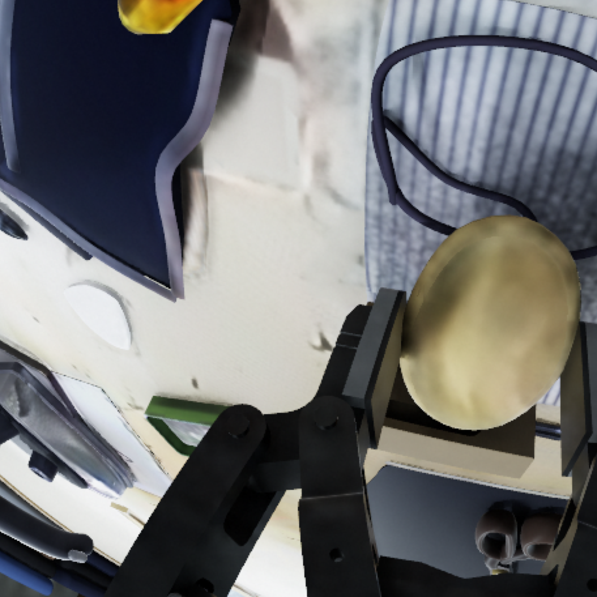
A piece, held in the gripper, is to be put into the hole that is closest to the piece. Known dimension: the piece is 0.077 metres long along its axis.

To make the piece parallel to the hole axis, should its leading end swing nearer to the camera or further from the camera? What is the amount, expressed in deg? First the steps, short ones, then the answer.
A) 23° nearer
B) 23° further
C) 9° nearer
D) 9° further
Leading end at (456, 425)
50 mm back along its center line: (496, 308)
If it were straight, that would be at (496, 328)
The difference has a component of 20.4 px further from the camera
At about 2.77 px/mm, that's 20.4 / 2.77 = 7.4 mm
Its rear end leans asin(7.4 / 50) = 9° that way, so its leading end points nearer to the camera
Final answer: D
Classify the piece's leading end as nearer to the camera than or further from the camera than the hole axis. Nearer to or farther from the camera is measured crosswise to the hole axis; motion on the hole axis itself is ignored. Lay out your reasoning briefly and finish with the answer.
Leading end at (456, 425), hole at (428, 417)
Gap along the axis ≈ 10.2 mm
Pushed straight in, it lands at (451, 439)
Its miss has a component of 13.0 px nearer to the camera
Scale that way ≈ 2.45 px/mm
Offset = 13.0 / 2.45 = 5.3 mm
Final answer: nearer
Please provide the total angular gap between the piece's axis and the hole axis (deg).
9°
